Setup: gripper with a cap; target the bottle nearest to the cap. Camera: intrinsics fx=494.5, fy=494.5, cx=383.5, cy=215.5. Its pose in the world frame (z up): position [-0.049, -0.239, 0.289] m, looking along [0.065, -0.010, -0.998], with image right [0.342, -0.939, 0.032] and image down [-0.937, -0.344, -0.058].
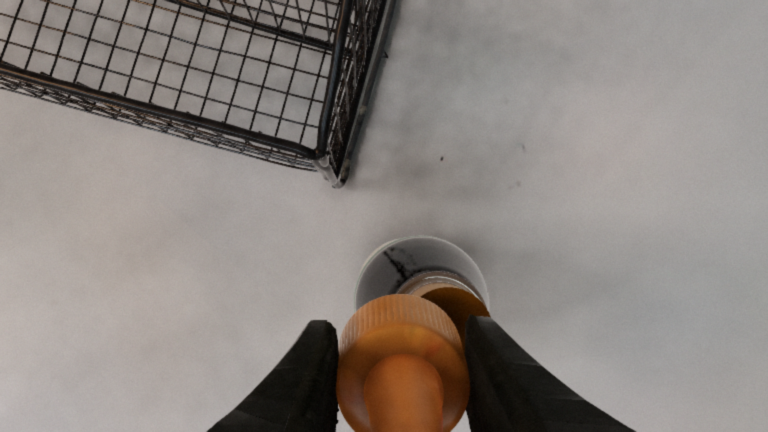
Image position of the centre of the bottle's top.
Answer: [448, 333]
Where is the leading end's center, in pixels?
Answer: [399, 352]
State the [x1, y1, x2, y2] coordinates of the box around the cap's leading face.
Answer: [338, 293, 460, 409]
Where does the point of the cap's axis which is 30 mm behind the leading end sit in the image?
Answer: [405, 415]
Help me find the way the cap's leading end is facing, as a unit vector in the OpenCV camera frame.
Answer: [-0.01, -0.14, 0.99]
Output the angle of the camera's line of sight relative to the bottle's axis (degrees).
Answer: 13°
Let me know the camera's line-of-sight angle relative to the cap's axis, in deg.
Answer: 24°
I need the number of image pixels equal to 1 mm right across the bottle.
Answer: 3.6
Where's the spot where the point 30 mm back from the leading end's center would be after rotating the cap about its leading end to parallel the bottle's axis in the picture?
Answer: [409, 385]
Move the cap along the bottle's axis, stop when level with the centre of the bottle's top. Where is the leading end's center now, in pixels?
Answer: [397, 345]
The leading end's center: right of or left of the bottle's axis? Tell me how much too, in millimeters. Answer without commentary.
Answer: Left, 14 mm
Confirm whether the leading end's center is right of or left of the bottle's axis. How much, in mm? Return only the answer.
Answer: Left, 14 mm
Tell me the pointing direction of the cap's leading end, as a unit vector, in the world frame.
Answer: [0.19, 0.05, -0.98]
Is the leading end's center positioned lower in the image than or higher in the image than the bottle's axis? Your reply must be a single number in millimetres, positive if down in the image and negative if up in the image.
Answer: 3
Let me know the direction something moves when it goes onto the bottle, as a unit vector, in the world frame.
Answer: [0.00, 0.00, -1.00]
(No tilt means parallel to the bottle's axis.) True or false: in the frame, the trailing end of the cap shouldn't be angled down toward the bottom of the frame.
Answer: True
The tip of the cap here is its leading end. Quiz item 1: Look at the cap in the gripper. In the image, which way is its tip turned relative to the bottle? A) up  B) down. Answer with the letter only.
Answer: A
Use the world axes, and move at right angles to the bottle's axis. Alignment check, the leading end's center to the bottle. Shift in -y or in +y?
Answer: -y
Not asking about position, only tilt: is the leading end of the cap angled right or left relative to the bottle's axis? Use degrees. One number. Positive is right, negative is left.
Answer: 1
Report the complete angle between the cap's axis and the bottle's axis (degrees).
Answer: 12°
